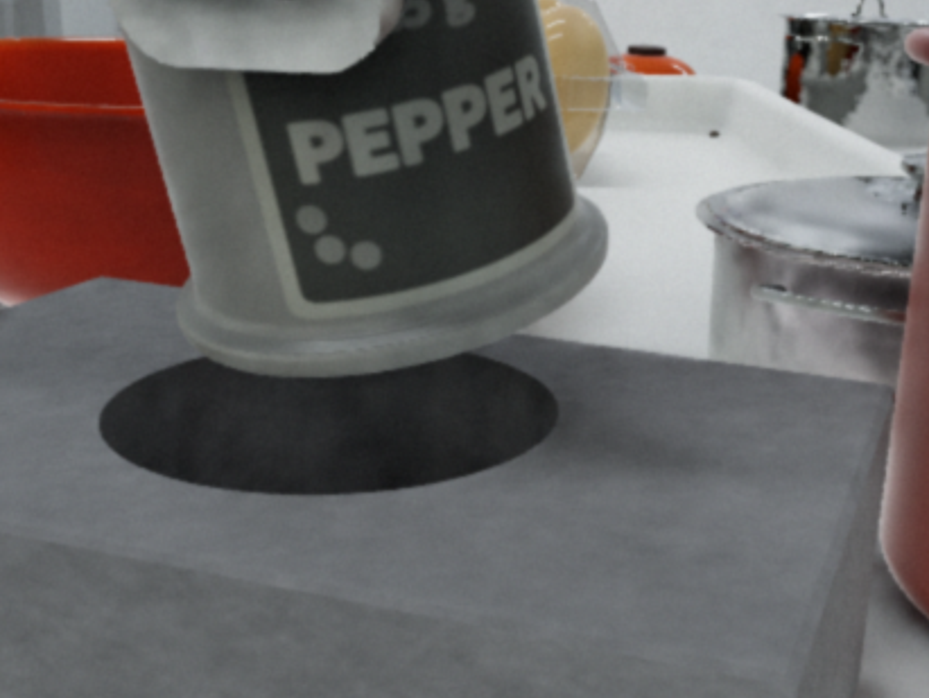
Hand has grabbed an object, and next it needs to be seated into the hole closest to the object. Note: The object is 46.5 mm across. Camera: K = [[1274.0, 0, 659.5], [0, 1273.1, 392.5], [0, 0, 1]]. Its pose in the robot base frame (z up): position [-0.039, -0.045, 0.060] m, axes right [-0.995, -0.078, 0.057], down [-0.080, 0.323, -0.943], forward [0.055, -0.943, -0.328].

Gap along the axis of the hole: 13.6 mm
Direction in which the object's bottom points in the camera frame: [0.12, 0.86, 0.49]

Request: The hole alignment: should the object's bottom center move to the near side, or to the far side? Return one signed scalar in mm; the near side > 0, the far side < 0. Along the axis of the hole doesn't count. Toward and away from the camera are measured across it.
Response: 3.1

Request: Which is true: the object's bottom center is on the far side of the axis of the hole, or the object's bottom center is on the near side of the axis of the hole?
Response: Far side
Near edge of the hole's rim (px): (333, 494)

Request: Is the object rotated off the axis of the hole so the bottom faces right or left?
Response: Right

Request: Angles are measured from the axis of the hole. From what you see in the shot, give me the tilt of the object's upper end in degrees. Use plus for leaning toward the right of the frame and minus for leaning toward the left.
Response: -12°

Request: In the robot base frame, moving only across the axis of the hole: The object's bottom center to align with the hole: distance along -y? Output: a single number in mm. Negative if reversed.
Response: -5.0

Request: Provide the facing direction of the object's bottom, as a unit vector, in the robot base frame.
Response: [-0.16, -0.19, -0.97]

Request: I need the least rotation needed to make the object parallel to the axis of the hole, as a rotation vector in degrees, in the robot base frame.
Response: [11, -9, 0]
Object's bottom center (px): (400, 277)

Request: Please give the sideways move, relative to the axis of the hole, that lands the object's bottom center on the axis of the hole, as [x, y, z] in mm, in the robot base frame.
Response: [5.7, 5.0, 0.0]
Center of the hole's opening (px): (338, 405)
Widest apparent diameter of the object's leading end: 433 px
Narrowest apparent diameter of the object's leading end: 163 px
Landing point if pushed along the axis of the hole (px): (401, 394)

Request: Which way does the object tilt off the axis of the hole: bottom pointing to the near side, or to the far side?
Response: Far side

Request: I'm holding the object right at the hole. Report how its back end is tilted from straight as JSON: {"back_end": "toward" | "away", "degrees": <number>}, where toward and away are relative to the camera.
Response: {"back_end": "toward", "degrees": 8}
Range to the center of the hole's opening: 14.3 cm
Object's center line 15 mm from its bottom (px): (368, 145)
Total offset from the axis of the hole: 7.6 mm
